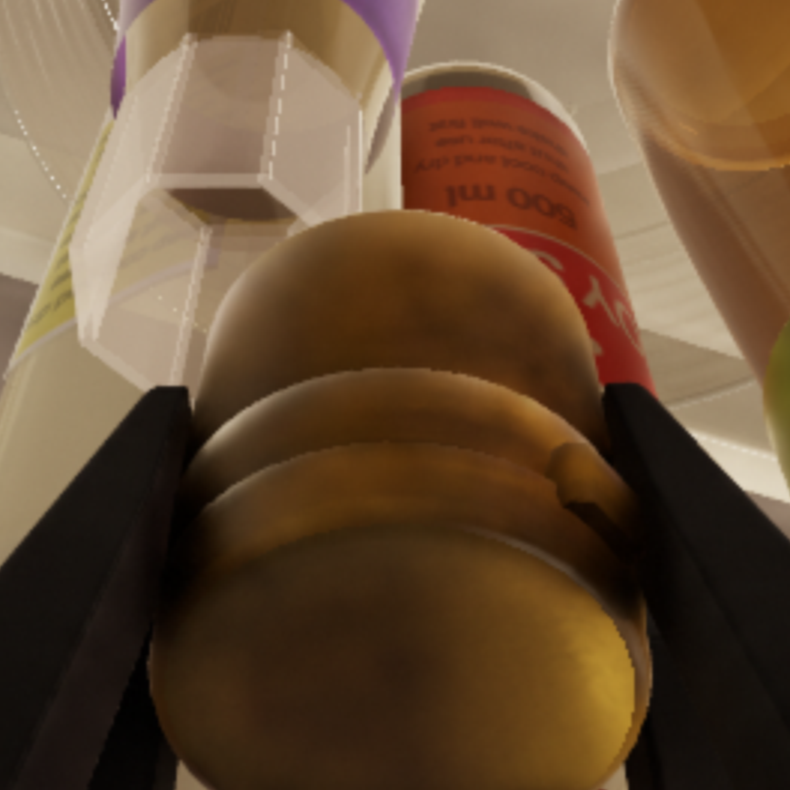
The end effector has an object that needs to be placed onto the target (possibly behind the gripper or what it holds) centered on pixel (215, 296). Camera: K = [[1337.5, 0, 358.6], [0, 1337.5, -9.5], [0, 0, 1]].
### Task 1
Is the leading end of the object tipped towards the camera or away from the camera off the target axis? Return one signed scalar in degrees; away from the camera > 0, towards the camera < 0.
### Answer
0

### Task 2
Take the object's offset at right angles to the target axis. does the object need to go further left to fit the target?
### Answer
yes

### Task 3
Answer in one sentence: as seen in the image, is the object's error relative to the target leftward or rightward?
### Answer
Its error is rightward.

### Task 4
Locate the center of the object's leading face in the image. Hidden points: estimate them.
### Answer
(398, 367)

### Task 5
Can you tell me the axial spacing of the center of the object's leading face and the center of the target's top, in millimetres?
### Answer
7.9 mm

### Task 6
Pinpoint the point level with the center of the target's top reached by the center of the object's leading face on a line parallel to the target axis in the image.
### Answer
(397, 312)

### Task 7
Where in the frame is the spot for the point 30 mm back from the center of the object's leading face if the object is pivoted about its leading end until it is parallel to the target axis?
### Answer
(403, 658)

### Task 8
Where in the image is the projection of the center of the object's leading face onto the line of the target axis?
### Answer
(205, 351)
